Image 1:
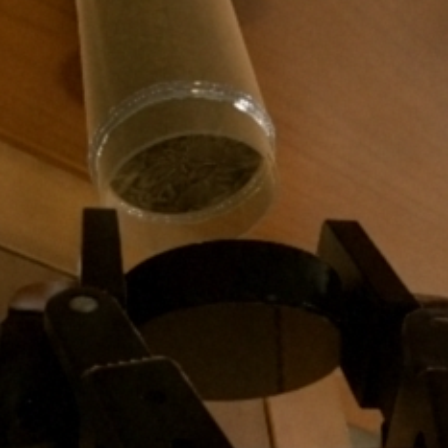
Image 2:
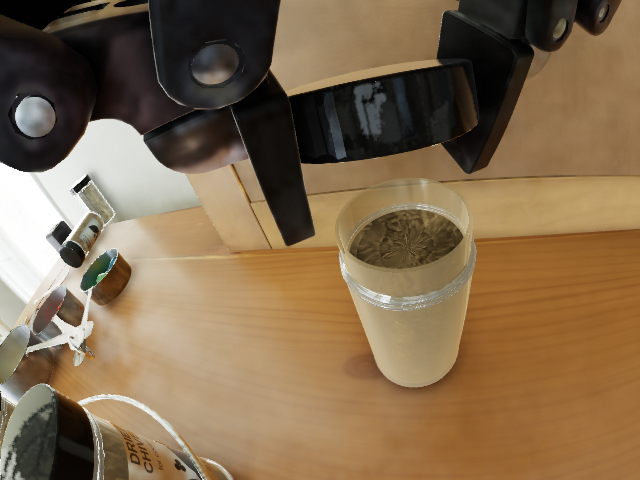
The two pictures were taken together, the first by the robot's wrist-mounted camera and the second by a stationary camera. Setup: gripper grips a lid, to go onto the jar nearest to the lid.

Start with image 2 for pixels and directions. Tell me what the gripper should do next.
Swing the lid's back end 9.5° nearer to the camera, pivoting on its leading end. Move the lid 2 mm to the right and 2 mm further from the camera. Then slide it straight on.
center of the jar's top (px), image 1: (190, 197)
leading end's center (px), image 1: (225, 300)
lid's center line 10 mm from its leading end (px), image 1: (229, 346)
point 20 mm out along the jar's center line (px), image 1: (204, 267)
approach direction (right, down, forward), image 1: [-0.09, -0.72, 0.69]
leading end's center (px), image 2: (377, 125)
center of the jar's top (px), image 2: (402, 217)
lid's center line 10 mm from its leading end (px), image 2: (367, 82)
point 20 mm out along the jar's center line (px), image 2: (392, 155)
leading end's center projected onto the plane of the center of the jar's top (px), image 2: (396, 222)
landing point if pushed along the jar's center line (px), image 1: (203, 194)
